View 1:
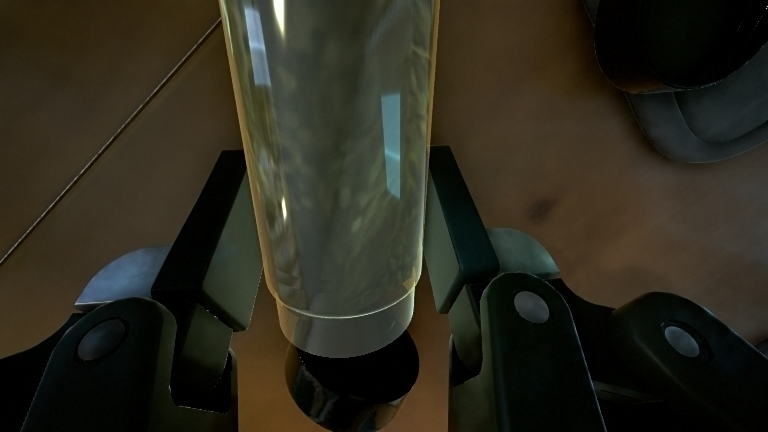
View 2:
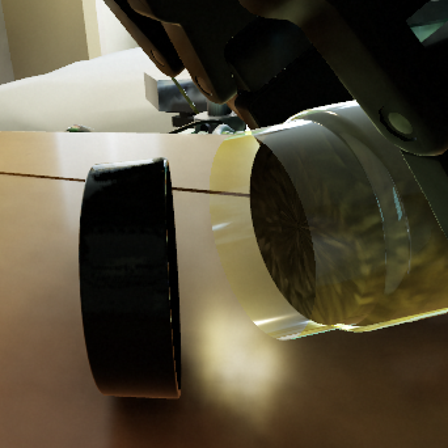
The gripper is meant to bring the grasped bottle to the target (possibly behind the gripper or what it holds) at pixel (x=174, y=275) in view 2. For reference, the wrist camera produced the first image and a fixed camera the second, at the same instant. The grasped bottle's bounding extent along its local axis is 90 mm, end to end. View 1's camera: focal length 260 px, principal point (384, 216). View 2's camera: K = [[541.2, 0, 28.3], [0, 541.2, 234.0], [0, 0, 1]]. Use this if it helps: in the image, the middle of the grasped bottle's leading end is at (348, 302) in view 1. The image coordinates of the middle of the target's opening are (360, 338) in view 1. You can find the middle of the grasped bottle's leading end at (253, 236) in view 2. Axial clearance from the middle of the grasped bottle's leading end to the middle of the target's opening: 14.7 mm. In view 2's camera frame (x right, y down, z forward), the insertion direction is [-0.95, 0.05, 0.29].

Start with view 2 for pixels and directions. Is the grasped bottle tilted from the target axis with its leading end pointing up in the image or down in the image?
Down

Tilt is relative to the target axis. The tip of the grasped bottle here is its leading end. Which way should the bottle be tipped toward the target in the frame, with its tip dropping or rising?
rising

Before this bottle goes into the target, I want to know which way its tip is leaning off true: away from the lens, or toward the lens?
Toward the lens

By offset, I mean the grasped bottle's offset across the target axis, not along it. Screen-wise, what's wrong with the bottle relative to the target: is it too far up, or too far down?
It's too far up on the screen.

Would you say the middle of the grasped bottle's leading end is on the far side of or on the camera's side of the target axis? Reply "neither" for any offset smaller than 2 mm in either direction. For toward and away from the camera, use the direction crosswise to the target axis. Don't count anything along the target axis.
Far side

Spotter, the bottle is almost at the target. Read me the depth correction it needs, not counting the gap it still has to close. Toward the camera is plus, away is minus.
+7.1 mm
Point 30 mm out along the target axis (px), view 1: (393, 264)
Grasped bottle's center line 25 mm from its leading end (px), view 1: (345, 227)
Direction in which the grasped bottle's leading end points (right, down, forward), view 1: [-0.01, 0.94, 0.35]
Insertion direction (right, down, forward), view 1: [-0.37, 0.89, 0.27]
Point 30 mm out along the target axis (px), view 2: (356, 270)
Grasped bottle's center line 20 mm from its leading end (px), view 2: (353, 214)
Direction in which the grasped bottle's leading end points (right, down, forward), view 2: [-0.98, 0.21, -0.04]
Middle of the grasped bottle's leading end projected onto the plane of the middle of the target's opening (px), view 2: (173, 240)
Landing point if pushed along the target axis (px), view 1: (333, 339)

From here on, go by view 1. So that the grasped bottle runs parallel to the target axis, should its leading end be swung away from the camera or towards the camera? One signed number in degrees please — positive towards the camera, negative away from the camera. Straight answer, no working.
7

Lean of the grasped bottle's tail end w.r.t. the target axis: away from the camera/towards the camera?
Towards
